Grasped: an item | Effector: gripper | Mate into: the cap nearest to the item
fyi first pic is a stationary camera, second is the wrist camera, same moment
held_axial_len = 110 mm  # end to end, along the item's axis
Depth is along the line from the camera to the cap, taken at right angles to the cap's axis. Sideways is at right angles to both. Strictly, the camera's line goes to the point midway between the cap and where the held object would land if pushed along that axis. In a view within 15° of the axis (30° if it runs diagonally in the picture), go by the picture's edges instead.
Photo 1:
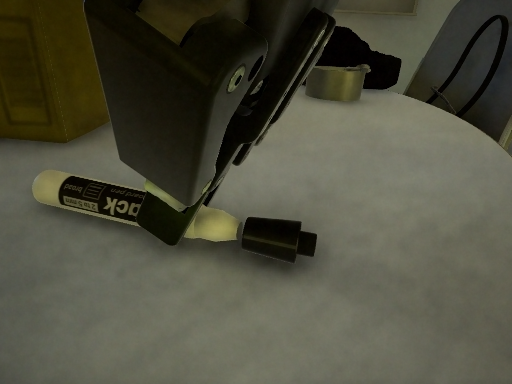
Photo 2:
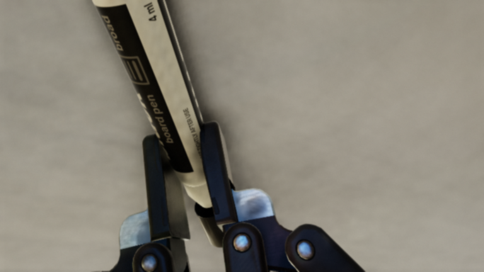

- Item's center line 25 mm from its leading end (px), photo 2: (193, 162)
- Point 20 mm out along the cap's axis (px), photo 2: (194, 176)
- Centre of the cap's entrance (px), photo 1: (246, 233)
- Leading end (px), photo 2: (208, 200)
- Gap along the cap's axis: 3.4 mm
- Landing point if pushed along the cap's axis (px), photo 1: (247, 232)
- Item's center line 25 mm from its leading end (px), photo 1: (189, 219)
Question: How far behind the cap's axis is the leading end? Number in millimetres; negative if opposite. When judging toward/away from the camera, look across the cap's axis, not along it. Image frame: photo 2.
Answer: -0.5
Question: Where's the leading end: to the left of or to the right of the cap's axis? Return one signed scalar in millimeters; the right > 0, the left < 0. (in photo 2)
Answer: 0.4
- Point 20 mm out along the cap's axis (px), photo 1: (204, 225)
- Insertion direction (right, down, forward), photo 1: [0.97, 0.15, -0.18]
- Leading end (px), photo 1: (239, 230)
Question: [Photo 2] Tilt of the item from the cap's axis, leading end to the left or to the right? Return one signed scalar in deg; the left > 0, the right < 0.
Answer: 5
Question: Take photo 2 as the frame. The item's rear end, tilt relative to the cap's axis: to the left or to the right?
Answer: Right
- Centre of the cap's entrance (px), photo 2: (209, 204)
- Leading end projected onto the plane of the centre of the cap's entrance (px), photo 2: (211, 204)
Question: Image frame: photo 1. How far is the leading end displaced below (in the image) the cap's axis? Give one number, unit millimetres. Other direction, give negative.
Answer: -0.6
